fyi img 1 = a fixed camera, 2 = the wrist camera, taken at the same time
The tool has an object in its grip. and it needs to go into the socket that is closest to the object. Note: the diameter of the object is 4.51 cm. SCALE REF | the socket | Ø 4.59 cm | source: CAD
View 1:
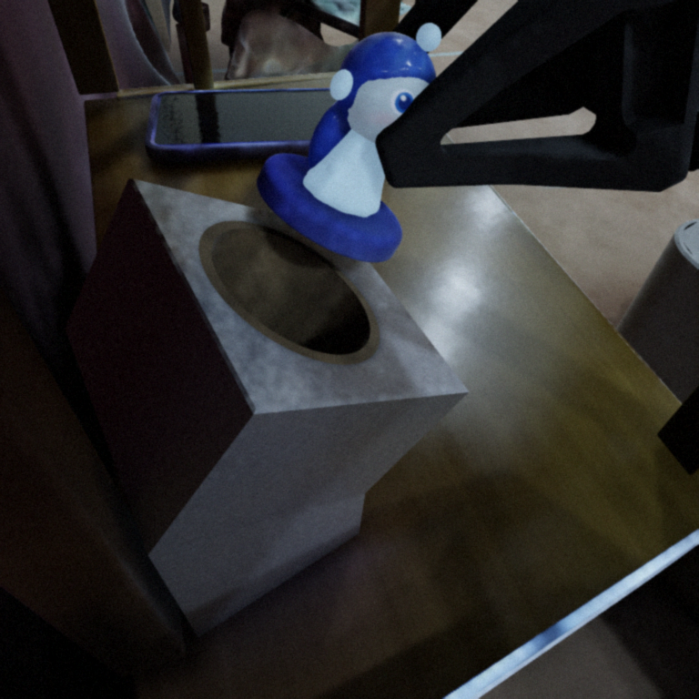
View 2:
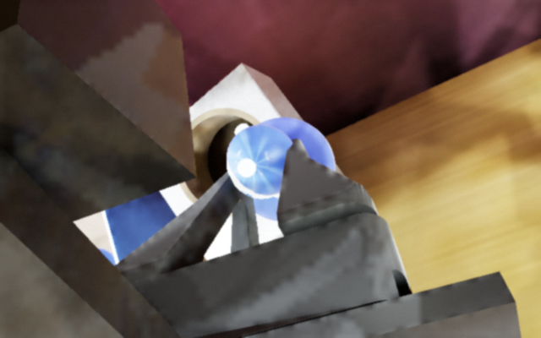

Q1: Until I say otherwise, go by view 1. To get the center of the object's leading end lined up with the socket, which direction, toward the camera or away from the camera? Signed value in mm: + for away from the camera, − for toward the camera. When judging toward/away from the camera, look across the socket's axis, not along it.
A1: -32
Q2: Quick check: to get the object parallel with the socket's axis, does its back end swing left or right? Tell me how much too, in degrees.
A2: 5 degrees right
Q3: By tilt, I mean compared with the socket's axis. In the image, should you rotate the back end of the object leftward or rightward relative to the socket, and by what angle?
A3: Rightward, 5°
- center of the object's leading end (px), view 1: (327, 215)
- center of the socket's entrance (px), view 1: (295, 287)
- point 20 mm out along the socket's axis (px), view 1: (337, 226)
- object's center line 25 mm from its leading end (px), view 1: (369, 138)
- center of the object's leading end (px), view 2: (284, 169)
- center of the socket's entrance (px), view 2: (224, 162)
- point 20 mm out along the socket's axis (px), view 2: (207, 164)
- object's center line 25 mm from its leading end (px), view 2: (269, 168)
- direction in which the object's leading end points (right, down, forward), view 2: [0.26, 0.03, 0.97]
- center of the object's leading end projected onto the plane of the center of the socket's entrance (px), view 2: (289, 168)
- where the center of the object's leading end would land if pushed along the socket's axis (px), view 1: (311, 239)
